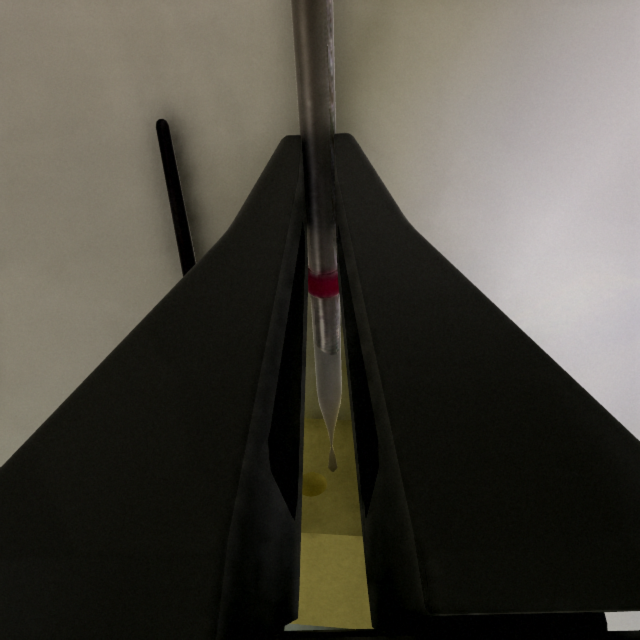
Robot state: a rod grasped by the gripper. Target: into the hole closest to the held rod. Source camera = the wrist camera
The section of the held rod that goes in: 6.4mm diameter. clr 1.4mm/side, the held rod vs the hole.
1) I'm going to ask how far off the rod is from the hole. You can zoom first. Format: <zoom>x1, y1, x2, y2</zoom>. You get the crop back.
<zoom>250, 370, 410, 530</zoom>
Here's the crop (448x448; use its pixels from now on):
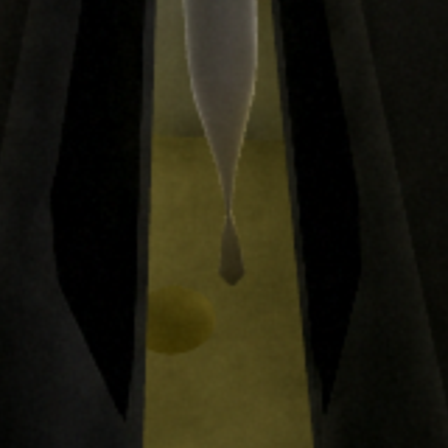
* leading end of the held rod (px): (232, 283)
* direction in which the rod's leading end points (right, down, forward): [0.04, 0.77, 0.64]
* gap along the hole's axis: 2.1 mm
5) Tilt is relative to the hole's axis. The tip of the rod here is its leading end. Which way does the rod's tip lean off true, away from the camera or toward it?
Away
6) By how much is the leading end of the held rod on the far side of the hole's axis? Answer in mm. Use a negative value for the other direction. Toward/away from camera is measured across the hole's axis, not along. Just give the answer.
2.6
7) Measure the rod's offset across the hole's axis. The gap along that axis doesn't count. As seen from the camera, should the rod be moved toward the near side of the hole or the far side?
near
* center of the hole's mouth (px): (173, 319)
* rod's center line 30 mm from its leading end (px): (223, 96)
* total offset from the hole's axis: 7.0 mm
